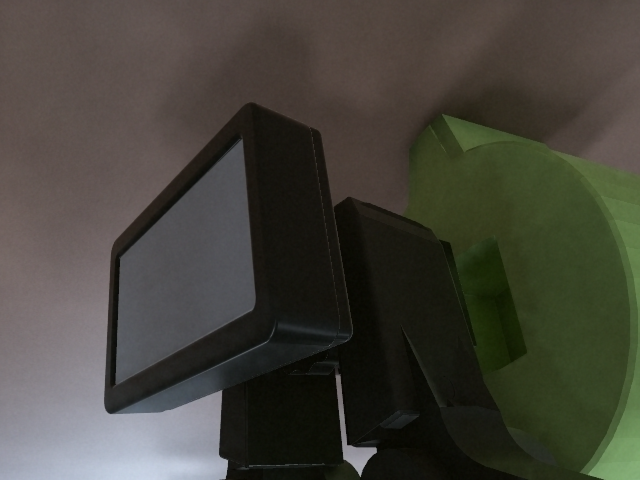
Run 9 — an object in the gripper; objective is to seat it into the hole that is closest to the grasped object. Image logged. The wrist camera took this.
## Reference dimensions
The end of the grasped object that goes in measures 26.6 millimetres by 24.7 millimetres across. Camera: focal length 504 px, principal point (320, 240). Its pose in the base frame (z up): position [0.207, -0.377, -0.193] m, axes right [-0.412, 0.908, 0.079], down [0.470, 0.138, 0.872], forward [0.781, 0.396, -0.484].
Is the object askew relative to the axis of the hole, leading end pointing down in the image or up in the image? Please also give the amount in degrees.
Down, 1.7°
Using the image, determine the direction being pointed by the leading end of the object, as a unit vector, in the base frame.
[0.26, 0.96, -0.09]
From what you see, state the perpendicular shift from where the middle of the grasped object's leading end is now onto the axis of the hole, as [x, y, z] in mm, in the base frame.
[-6.7, 0.0, 2.9]
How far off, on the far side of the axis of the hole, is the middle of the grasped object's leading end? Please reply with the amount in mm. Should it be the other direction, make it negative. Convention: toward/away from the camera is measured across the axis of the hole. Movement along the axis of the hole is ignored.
7.3
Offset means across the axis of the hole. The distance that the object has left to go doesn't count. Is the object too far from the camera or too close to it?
Too far from the camera, by 7.3 mm.
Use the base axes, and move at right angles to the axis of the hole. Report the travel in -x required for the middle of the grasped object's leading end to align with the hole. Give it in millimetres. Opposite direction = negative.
6.7
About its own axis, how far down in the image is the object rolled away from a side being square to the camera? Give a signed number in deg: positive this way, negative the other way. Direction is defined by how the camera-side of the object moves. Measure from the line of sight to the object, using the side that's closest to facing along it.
-24.0
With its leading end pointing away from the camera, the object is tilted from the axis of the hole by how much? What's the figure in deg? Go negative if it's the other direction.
16.1
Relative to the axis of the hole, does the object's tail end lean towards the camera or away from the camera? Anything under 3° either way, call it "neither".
Towards
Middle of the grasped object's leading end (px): (414, 311)
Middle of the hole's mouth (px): (463, 315)
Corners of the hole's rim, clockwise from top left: (416, 284), (493, 230), (529, 358), (435, 393)
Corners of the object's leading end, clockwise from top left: (365, 283), (450, 241), (478, 346), (381, 375)
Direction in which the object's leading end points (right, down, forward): [0.76, 0.18, 0.63]
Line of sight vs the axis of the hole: 50.0°
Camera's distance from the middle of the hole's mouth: 11.6 cm
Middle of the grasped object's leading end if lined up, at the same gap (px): (434, 312)
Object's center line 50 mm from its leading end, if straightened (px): (190, 289)
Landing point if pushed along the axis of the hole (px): (442, 313)
